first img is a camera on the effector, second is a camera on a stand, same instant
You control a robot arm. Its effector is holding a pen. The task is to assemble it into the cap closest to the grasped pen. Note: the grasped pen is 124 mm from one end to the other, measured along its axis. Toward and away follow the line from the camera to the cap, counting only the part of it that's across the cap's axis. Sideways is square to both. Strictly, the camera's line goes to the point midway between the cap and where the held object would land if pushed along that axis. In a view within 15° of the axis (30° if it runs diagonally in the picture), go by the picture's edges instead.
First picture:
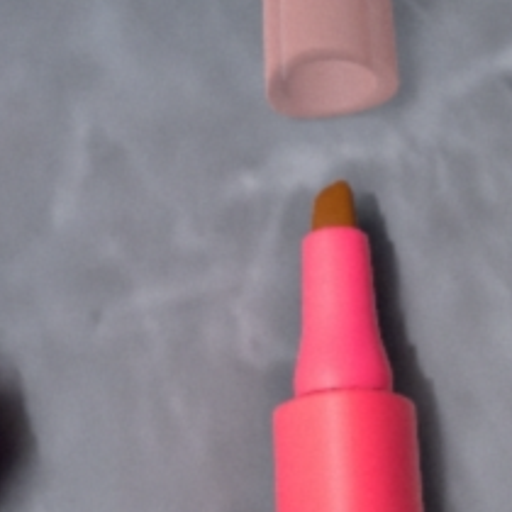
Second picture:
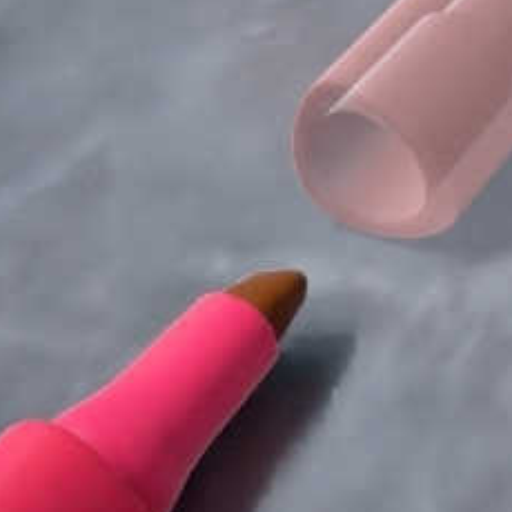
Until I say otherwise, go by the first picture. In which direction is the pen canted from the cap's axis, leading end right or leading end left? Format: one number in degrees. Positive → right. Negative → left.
0

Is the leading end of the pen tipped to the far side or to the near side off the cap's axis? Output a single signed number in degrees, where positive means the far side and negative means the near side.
1

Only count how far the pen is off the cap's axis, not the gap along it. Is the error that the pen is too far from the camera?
Yes
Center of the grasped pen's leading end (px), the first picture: [335, 180]
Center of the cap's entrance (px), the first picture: [329, 86]
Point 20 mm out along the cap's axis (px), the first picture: [339, 248]
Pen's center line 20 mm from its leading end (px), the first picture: [345, 347]
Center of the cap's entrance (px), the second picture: [366, 168]
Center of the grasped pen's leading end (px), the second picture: [297, 272]
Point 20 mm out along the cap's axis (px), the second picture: [222, 327]
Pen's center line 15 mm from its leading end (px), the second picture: [182, 398]
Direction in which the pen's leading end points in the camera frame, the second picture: [0.47, -0.58, 0.66]
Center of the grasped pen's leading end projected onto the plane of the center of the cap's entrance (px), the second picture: [370, 189]
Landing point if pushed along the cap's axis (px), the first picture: [330, 96]

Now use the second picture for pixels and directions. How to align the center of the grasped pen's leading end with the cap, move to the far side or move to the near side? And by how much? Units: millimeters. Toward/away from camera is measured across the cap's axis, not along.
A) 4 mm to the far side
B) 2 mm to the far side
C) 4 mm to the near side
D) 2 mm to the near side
D

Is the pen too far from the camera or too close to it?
Too far from the camera, by 2 mm.
